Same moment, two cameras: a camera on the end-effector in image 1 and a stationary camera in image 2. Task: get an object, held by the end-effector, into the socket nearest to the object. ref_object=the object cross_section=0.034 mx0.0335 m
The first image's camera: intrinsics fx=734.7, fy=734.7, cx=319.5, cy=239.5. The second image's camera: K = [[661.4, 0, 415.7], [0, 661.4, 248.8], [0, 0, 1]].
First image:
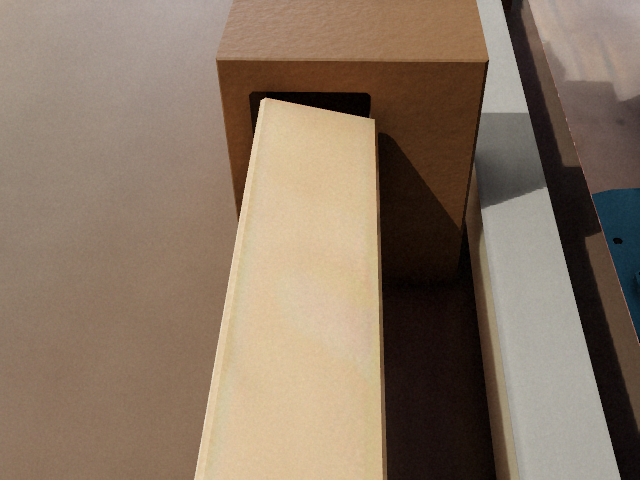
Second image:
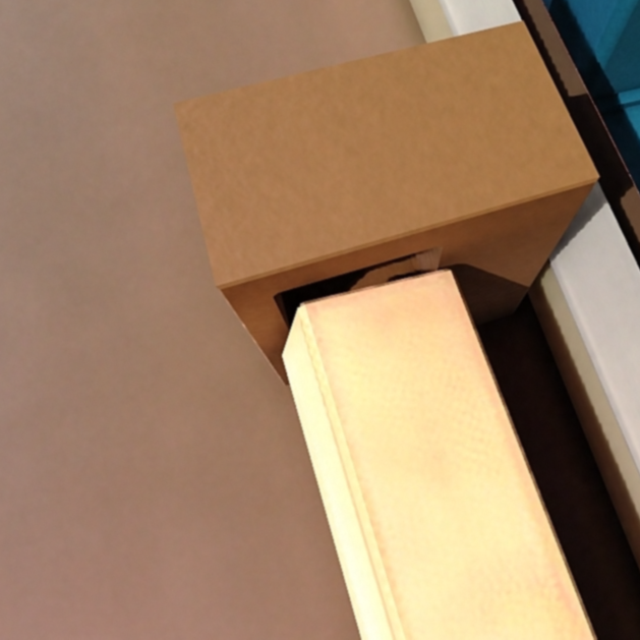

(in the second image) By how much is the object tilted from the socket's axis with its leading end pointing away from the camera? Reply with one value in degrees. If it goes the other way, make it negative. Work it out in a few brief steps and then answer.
If it were straight, the object would be seen about 73° from end-on
It's seen about 74° from end-on
Its rear end leans 74 - 73 = 1° away from the camera, so its leading end points toward the camera
So: -1
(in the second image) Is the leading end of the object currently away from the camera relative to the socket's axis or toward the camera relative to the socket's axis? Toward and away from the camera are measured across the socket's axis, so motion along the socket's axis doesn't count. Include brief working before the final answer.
The second image: leading end at (362, 312), socket at (361, 297)
The first image: leading end at (308, 153), socket at (311, 143)
Let g be the gap along the axis, d the offset away from the second image's camera, and s the offset to the right in the second image
s ≈ -0.8 mm
In the second image it looks 3.1 mm out along the axis: 0.95 g + 0.31 d = 3.1
In the first image it looks 3.2 mm out along the axis: 0.59 g + 0.79 d - 0.15 s = 3.2
Solving: g = 2.6 mm, d = 1.9 mm
So: Away
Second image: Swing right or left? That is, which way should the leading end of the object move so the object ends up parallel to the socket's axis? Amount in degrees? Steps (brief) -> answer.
Leading end at (362, 312)
50 mm back along its center line: (440, 546)
If it were straight, that would be at (437, 548)
The difference has a component of 3.5 px right
At about 5.18 px/mm, that's 3.5 / 5.18 = 0.7 mm
Its rear end leans asin(0.7 / 50) = 1° that way, so its leading end points left
So: Right, 1 degree
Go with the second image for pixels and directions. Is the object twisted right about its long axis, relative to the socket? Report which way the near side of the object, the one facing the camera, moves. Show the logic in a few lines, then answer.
Across its leading end, its midline runs from (288, 330) to (430, 295)
Matched to the socket, that would run from (288, 335) to (433, 289)
So it's rolled about 13° right
So: Yes
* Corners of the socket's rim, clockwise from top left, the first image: (248, 91), (371, 92), (368, 189), (258, 187)
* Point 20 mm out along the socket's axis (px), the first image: (306, 185)
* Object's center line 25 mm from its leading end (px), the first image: (304, 210)
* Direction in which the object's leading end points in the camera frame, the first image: [0.04, -0.70, 0.71]
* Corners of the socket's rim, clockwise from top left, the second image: (272, 294), (443, 244), (430, 299), (294, 341)
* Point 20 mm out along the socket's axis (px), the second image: (389, 384)
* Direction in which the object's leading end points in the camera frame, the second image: [-0.33, -0.88, 0.33]
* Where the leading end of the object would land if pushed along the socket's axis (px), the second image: (359, 301)
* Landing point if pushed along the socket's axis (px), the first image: (309, 148)
